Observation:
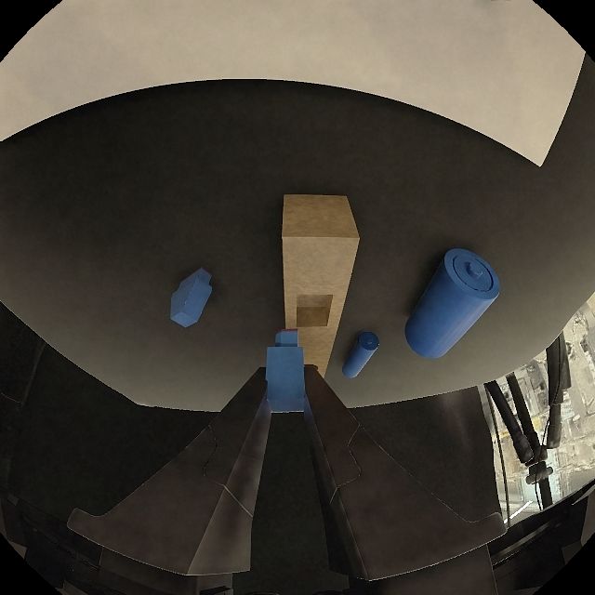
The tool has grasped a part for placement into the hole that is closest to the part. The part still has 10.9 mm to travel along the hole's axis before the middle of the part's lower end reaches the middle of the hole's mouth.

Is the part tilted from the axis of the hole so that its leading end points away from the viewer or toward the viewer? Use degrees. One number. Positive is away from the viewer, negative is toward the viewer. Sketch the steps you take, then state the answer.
If it were straight, the part would be seen about 61° from end-on
It's seen about 63° from end-on
Its back end leans 63 - 61 = 2° away from the viewer, so its leading end points toward the viewer
=> -2

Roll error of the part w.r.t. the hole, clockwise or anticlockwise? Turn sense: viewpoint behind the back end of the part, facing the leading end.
anticlockwise

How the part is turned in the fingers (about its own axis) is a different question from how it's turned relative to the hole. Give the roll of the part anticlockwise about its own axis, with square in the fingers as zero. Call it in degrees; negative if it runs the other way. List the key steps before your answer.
Across its leading end, its midline runs from (277, 339) to (298, 338)
Square in the fingers, that would run from (277, 338) to (298, 338)
So it's rolled about 2° anticlockwise
=> +2

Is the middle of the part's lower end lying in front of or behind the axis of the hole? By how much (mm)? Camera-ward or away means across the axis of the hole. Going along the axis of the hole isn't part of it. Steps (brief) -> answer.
Leading end at (287, 338), hole at (313, 311)
Gap along the axis ≈ 10.9 mm
Pushed straight in, it lands at (288, 316)
Its miss has a component of 3.6 px away from the viewer
Scale that way ≈ 1.38 px/mm
Offset = 3.6 / 1.38 = 2.6 mm
=> 2.6 mm behind

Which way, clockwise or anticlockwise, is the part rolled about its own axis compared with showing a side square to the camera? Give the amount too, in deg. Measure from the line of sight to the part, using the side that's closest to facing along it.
4° anticlockwise

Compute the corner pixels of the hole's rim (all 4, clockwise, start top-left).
(296, 294), (333, 294), (327, 326), (296, 326)

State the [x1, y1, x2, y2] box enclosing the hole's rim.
[296, 294, 333, 326]

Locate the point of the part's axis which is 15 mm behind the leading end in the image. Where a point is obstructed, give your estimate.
(287, 375)

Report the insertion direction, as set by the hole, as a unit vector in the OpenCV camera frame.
[-0.01, -0.78, 0.62]

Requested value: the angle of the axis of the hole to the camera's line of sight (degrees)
55

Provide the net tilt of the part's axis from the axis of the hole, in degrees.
3
